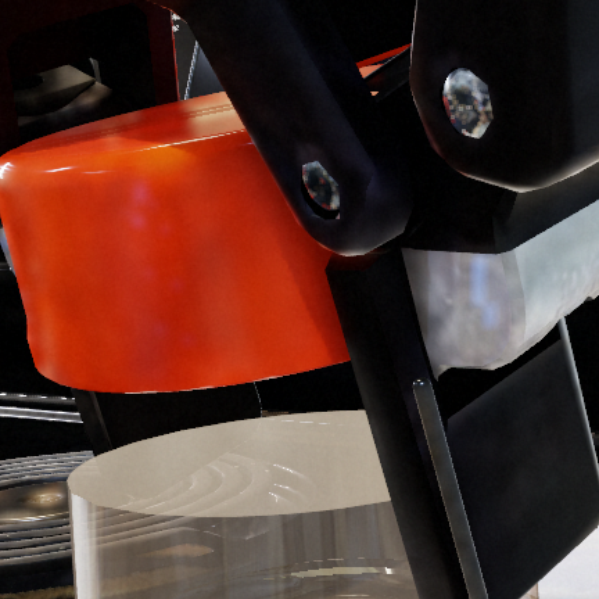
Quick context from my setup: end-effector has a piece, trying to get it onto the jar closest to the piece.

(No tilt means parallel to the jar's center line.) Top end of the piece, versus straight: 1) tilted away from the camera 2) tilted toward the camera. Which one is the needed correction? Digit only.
1
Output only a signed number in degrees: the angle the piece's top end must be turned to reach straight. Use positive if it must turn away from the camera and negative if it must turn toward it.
11
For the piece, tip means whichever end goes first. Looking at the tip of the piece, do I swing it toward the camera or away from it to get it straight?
Toward
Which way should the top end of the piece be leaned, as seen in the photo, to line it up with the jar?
Right
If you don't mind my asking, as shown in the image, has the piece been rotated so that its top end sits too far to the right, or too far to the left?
Its top end sits 9° too far to the left.
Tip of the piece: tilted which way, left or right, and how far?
9° to the right
